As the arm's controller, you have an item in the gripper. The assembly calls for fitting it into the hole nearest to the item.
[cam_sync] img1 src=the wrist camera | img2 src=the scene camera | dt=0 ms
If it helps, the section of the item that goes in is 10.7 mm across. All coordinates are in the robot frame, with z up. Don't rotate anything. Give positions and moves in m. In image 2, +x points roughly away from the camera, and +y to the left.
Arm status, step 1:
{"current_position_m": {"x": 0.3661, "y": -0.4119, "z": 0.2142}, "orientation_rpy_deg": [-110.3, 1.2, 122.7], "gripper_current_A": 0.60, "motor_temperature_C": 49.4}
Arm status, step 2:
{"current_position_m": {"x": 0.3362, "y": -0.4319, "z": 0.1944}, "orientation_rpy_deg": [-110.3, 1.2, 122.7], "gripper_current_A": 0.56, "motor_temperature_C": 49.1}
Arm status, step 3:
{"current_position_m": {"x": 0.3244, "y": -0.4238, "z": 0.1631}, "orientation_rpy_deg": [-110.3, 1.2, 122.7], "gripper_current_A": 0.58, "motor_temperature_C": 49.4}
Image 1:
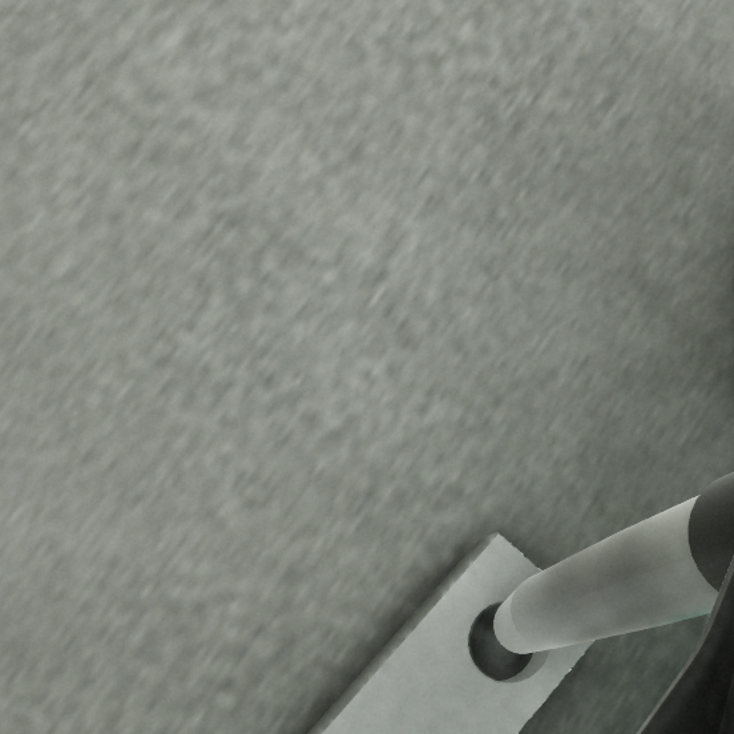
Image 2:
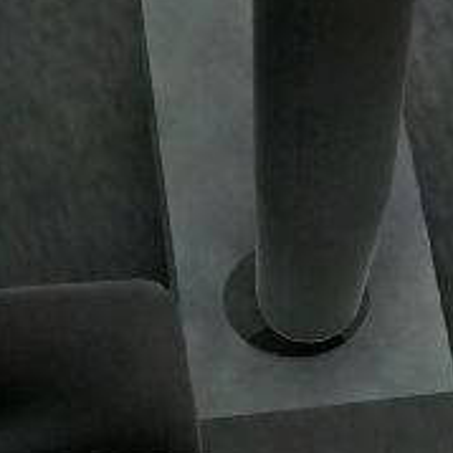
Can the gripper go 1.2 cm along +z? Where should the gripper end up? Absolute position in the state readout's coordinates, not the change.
{"x": 0.3244, "y": -0.4238, "z": 0.1751}

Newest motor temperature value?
49.4 C

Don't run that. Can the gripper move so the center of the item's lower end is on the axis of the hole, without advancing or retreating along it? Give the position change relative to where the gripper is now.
{"x": 0.0024, "y": 0.0012, "z": 0.0000}

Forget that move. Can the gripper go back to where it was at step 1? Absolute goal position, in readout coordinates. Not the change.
{"x": 0.3661, "y": -0.4119, "z": 0.2142}
